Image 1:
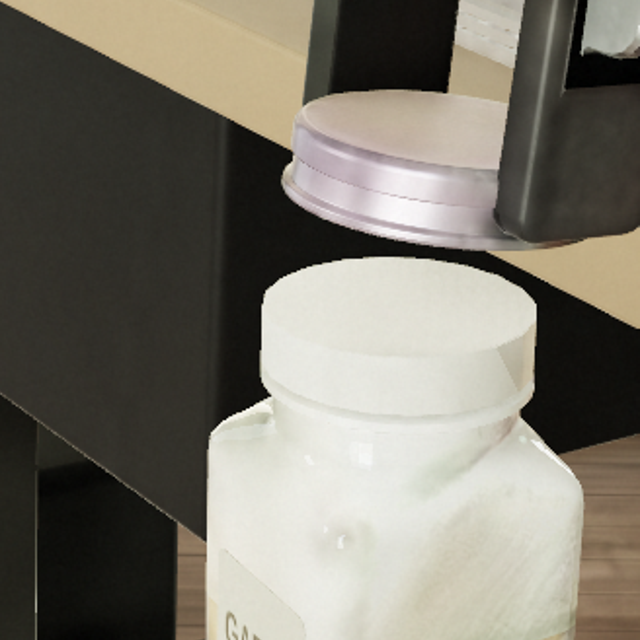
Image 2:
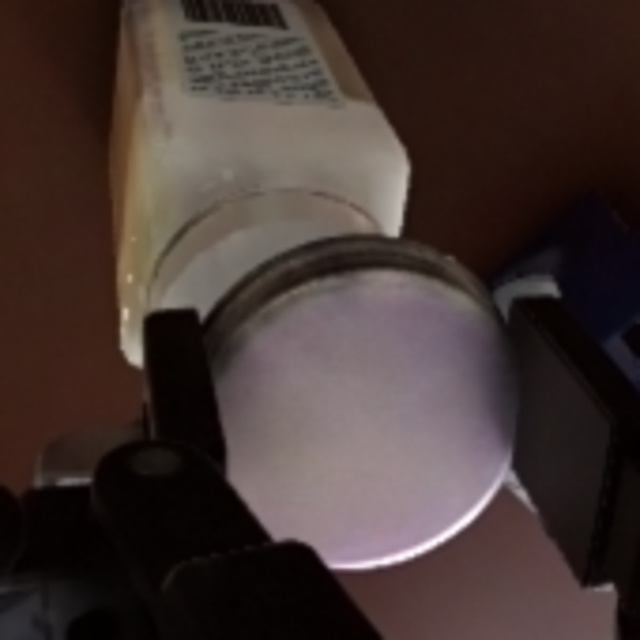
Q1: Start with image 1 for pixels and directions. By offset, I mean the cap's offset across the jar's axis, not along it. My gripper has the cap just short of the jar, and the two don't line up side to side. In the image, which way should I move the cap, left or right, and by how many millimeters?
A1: Left, 5.2 mm
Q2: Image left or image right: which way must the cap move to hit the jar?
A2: Image left
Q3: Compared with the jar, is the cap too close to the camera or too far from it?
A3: Too close
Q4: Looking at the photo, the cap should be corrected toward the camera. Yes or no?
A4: No
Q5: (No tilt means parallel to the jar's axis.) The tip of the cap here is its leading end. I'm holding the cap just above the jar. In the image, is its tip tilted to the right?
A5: No
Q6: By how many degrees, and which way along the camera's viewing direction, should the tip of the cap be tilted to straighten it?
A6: 4° away from the camera
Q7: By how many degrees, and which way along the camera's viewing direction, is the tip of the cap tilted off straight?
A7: 4° toward the camera
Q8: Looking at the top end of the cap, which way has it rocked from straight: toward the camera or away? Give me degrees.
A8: Away from the camera, 4°
